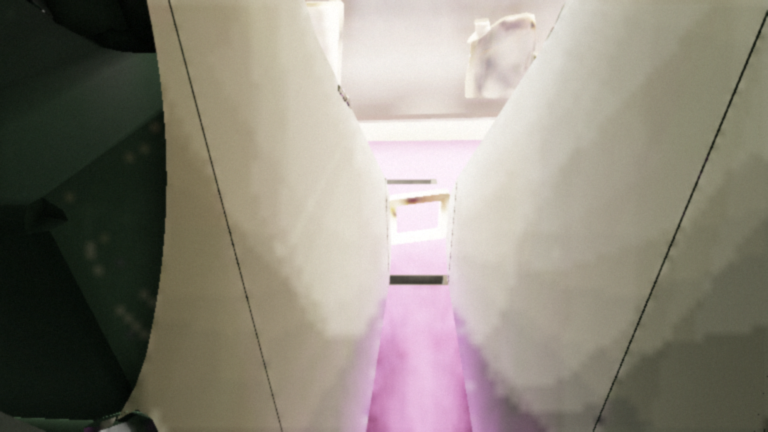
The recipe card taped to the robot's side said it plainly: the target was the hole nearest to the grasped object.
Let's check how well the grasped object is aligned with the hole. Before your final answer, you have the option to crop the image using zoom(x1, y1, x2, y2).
zoom(370, 170, 510, 310)
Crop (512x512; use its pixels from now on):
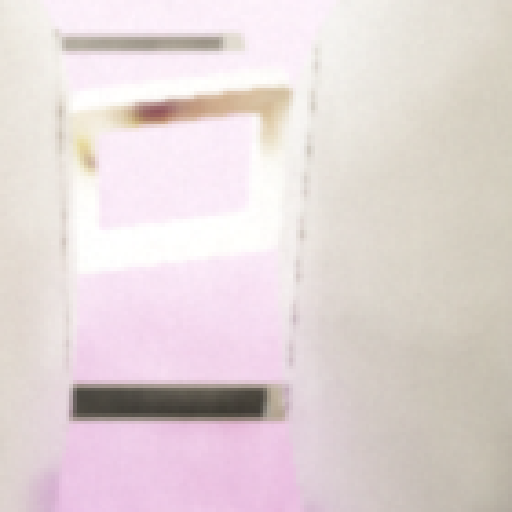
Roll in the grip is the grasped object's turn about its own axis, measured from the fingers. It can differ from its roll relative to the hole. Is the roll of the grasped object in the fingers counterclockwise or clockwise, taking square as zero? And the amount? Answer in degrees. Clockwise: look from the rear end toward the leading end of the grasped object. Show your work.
Across its leading end, its midline runs from [66, 266] to [280, 238]
Square in the fingers, that would run from [65, 249] to [283, 255]
So it's rolled about 13° counterclockwise
So: Counterclockwise, 13 deg
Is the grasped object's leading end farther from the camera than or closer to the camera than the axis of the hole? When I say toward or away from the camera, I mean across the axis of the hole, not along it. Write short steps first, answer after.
Leading end at [174, 252], hole at [146, 401]
Gap along the axis ≈ 7.5 mm
Pushed straight in, it lands at [172, 348]
Its miss has a component of 53.8 px farther from the camera
Scale that way ≈ 9.62 px/mm
Offset = 53.8 / 9.62 = 5.6 mm
So: Farther
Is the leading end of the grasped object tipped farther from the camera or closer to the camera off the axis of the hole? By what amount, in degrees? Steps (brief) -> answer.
Leading end at [174, 252]
10 mm back along its center line: [178, 132]
If it were straight, that would be at [176, 112]
The difference has a component of 16.7 px closer to the camera
At about 8.17 px/mm, that's 16.7 / 8.17 = 2.0 mm
Its rear end leans asin(2.0 / 10) = 12° that way, so its leading end points farther from the camera
So: Farther, 12 deg
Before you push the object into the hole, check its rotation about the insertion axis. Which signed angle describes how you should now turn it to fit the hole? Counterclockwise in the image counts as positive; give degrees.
-11°
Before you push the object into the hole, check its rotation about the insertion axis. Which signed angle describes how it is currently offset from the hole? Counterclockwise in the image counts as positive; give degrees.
+11°
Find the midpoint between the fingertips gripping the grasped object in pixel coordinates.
[176, 66]
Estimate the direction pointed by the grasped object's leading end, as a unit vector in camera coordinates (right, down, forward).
[0.03, 0.74, 0.67]
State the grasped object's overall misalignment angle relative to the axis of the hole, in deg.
12 deg
